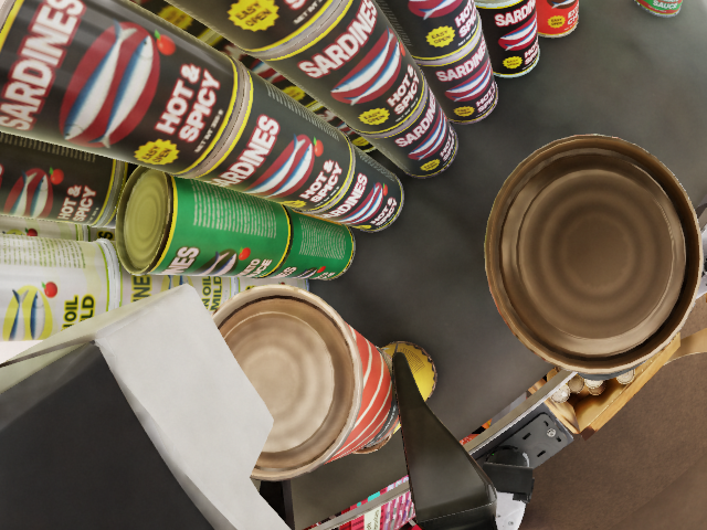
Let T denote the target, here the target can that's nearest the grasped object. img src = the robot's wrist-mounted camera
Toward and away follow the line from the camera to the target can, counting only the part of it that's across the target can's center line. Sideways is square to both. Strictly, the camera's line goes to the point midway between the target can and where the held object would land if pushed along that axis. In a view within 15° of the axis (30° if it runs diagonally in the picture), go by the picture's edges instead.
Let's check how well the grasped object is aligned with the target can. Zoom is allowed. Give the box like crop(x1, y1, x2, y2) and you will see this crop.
crop(190, 200, 520, 530)
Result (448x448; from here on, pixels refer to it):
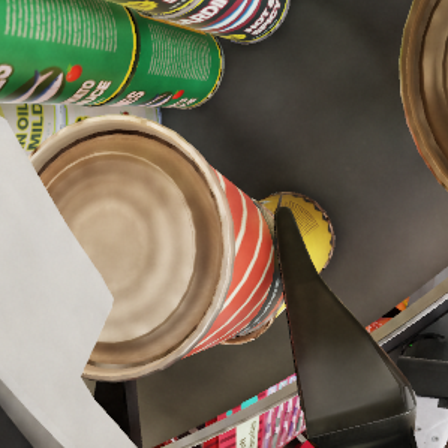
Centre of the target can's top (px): (217, 286)
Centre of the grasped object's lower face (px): (219, 265)
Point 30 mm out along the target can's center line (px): (177, 311)
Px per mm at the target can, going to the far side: 2.0
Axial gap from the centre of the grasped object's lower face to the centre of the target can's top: 19 mm
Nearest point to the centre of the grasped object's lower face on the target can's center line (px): (193, 301)
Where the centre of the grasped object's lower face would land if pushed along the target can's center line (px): (242, 251)
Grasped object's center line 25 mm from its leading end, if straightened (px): (182, 286)
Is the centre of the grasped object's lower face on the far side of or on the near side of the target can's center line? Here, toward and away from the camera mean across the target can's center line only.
Near side
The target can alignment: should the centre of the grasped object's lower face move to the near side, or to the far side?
Far side
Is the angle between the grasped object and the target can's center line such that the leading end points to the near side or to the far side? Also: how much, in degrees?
Far side, 20°
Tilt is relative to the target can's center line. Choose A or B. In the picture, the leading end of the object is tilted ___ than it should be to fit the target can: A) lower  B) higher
A
